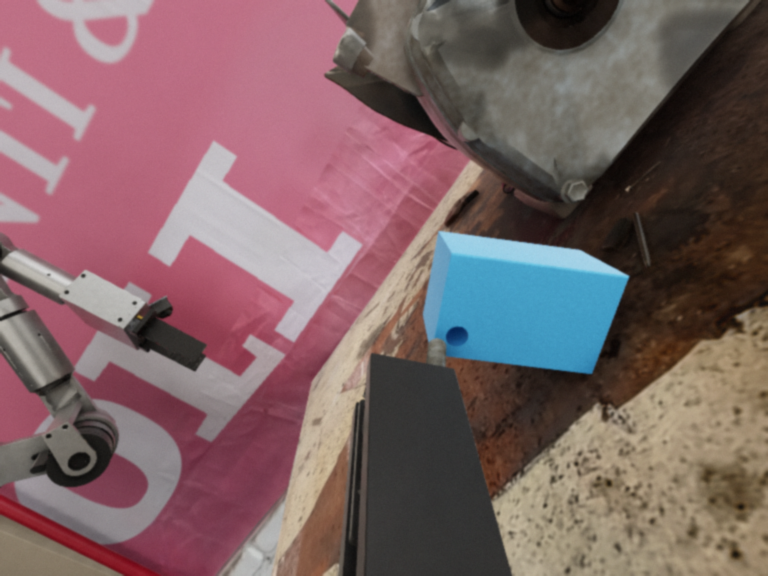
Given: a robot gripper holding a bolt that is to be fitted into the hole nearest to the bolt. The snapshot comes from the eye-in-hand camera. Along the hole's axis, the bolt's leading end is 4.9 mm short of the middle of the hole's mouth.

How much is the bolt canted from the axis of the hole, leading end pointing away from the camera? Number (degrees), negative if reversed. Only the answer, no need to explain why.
-2

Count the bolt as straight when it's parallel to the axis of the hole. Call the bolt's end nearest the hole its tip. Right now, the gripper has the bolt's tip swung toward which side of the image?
Right

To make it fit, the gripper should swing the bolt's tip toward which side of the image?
Left

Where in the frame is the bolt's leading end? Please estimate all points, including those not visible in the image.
[437, 346]

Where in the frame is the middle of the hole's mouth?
[457, 336]

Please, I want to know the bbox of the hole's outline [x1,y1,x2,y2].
[445, 326, 468, 346]

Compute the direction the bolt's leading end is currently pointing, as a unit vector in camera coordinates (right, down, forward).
[0.17, -0.43, 0.88]

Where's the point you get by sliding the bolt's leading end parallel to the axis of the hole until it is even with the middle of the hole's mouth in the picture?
[435, 340]

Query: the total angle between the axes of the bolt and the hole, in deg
11°
